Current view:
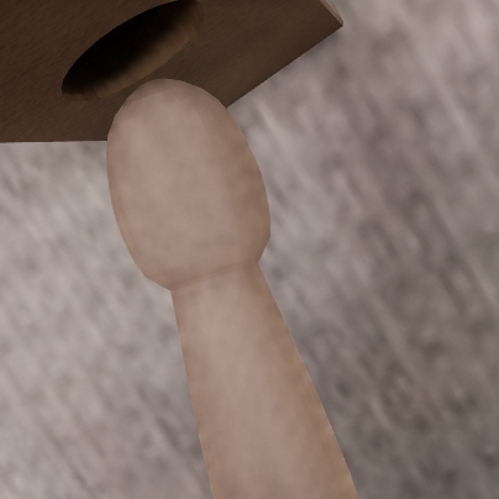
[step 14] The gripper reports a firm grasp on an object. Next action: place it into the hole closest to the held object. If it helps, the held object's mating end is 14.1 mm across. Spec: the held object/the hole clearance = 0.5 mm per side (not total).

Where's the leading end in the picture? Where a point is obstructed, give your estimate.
[152, 85]
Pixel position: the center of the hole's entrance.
[134, 54]
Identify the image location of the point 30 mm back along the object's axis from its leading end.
[251, 394]
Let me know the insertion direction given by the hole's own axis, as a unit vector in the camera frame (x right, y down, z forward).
[-0.50, -0.86, -0.13]
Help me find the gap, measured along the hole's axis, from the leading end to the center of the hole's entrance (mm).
3.7 mm
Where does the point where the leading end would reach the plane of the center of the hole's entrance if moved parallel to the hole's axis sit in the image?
[131, 47]
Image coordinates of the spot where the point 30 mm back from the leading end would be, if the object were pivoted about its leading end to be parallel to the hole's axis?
[312, 367]
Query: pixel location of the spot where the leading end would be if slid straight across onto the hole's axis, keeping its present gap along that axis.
[154, 90]
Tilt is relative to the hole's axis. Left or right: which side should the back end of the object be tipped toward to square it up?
Right
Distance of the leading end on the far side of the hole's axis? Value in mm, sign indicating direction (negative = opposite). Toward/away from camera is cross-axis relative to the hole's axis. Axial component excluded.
-1.7
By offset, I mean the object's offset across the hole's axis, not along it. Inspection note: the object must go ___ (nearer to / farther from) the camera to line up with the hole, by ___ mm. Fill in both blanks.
Farther from, 1.7 mm
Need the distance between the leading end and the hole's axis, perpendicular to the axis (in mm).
1.7 mm
